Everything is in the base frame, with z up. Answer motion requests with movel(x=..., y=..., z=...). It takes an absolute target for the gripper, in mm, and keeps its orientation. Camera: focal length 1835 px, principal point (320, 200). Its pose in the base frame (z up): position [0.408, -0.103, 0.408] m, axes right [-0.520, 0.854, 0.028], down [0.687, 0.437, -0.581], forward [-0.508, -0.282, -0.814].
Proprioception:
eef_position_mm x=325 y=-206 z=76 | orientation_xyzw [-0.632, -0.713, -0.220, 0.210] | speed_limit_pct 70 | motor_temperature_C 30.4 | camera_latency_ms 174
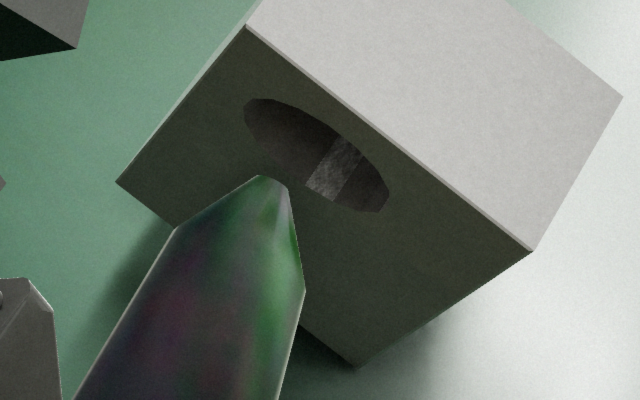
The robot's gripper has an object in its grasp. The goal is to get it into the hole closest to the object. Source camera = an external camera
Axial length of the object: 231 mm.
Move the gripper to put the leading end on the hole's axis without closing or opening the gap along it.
movel(x=325, y=-202, z=74)

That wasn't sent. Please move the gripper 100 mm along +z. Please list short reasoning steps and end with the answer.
Now at x=325 y=-206 z=76
Move by x=0 y=0 z=100
x: 325 + 0 = 325
y: -206 + 0 = -206
z: 76 + 100 = 176
Answer: movel(x=325, y=-206, z=176)

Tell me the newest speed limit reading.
70%
